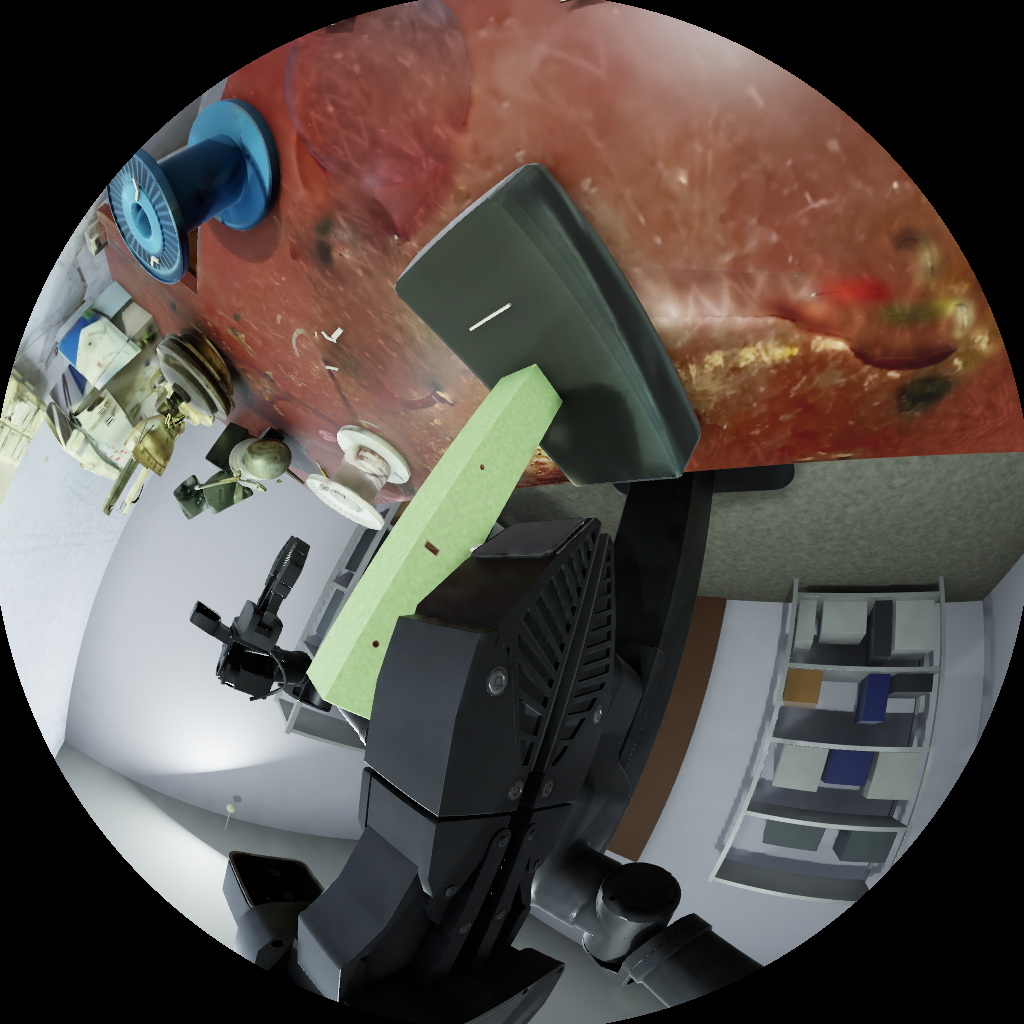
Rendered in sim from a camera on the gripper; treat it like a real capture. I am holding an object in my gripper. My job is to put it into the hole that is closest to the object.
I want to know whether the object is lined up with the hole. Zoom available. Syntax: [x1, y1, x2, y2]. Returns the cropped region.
[410, 500, 510, 600]
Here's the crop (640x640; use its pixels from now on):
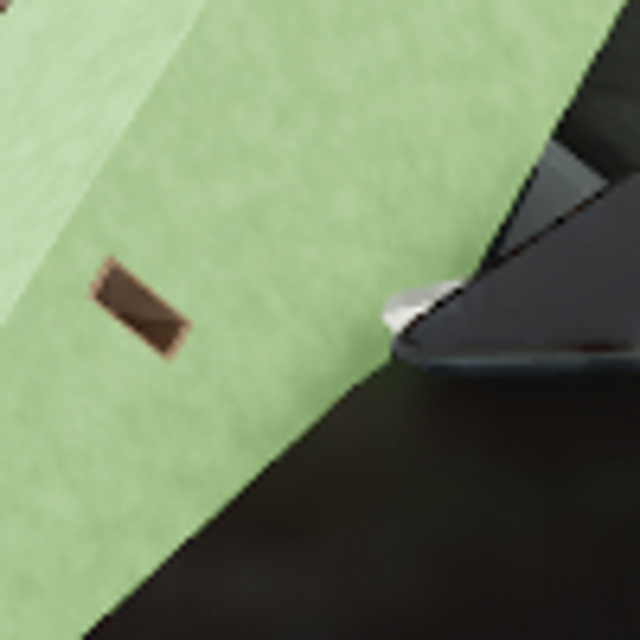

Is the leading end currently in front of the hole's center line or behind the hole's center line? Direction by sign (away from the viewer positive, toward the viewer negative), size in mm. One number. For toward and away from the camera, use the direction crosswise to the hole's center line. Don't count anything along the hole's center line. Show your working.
Leading end at (413, 338), hole at (140, 309)
Gap along the axis ≈ 27.4 mm
Pushed straight in, it lands at (147, 313)
Its miss has a component of 7.4 px away from the viewer
Scale that way ≈ 13.56 px/mm
Offset = 7.4 / 13.56 = 0.5 mm
Answer: 0.5
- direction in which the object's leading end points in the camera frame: [-0.82, 0.22, 0.53]
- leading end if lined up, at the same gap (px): (405, 333)
